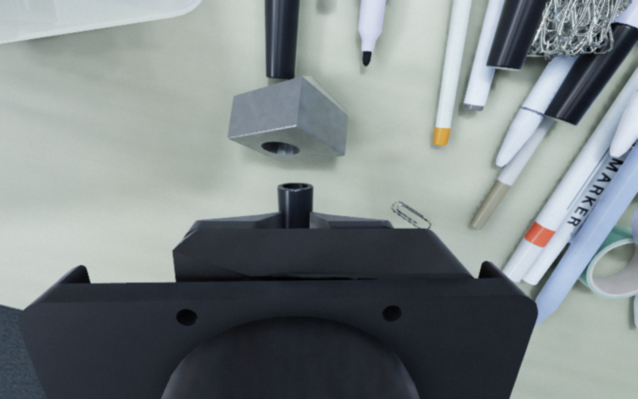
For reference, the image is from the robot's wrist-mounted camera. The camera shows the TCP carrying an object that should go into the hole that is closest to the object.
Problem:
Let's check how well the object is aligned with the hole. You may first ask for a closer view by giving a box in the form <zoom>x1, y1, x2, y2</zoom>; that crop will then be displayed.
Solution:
<zoom>230, 110, 380, 260</zoom>
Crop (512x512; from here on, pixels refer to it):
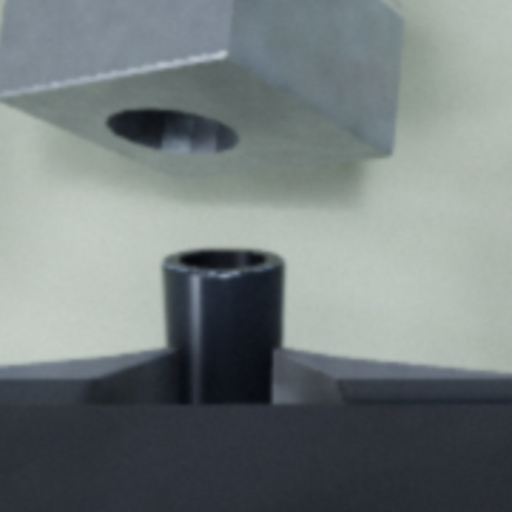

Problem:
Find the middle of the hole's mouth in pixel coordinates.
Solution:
(173, 132)

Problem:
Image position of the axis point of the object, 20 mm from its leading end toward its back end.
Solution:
(225, 388)

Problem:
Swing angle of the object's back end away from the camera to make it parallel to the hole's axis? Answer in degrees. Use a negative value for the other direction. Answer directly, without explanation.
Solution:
-23

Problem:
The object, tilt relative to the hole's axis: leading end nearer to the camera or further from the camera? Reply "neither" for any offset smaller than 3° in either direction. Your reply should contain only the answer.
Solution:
nearer

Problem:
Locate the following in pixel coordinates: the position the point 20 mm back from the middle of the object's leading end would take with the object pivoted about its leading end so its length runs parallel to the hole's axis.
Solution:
(207, 394)

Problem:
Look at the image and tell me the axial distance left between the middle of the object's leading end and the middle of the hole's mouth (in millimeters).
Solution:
17.0 mm

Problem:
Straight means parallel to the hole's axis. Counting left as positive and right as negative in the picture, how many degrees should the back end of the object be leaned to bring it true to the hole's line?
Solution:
8°

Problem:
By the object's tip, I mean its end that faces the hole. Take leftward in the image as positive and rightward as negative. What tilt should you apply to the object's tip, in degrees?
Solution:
-8°

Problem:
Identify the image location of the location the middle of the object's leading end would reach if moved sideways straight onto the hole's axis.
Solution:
(159, 246)

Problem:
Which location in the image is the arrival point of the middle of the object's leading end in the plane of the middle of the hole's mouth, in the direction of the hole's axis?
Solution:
(235, 148)

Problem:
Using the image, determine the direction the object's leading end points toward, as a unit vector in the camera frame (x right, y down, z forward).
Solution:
[0.00, -0.97, -0.25]

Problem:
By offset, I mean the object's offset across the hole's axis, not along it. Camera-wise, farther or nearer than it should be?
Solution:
Farther

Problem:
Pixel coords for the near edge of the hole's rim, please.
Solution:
(173, 110)

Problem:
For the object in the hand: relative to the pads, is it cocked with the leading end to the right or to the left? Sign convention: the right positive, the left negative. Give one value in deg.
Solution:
-1
